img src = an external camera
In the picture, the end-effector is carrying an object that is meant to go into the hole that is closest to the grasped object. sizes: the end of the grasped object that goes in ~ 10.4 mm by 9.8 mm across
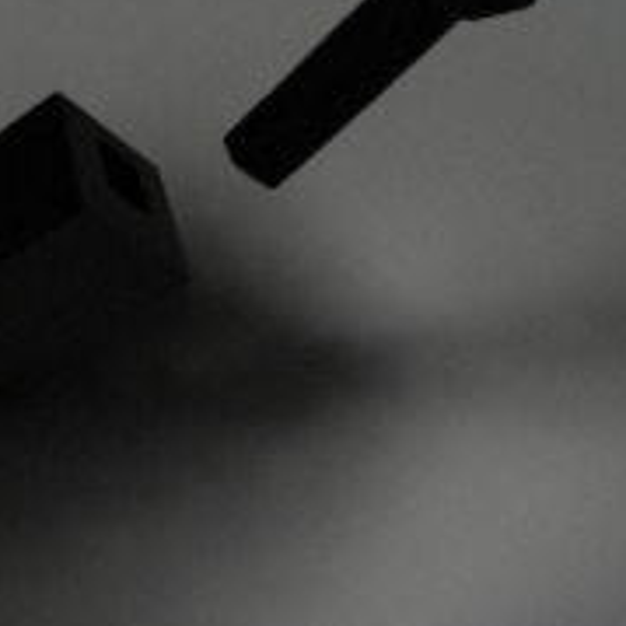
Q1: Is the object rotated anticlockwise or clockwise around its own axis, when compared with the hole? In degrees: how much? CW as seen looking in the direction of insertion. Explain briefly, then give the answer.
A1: Across its leading end, its midline runs from (224, 151) to (266, 183)
Matched to the hole, that would run from (226, 155) to (264, 178)
So it's rolled about 13° clockwise
=> clockwise, 13 degrees
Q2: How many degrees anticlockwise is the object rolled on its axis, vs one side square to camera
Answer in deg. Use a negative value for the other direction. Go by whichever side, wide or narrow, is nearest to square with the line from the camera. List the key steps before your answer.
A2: Across its leading end, its midline runs from (224, 151) to (266, 183)
Square to the camera, that would run from (224, 144) to (267, 190)
So it's rolled about 35° anticlockwise
=> 35
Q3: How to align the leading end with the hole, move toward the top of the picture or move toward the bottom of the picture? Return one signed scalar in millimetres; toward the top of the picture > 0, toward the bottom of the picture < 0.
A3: 9.3
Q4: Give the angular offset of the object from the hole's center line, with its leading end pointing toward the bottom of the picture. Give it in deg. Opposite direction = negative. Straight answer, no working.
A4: 10
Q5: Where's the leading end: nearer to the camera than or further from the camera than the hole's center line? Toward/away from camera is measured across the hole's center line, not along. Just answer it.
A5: further
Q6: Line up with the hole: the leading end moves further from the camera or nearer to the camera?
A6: nearer
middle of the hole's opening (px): (124, 177)
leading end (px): (246, 167)
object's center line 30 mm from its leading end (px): (385, 34)
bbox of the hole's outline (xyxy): [98, 140, 150, 214]
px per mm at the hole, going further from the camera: 2.2
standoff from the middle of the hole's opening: 16.8 mm
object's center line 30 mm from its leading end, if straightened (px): (405, 60)
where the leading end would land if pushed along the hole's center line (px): (161, 221)
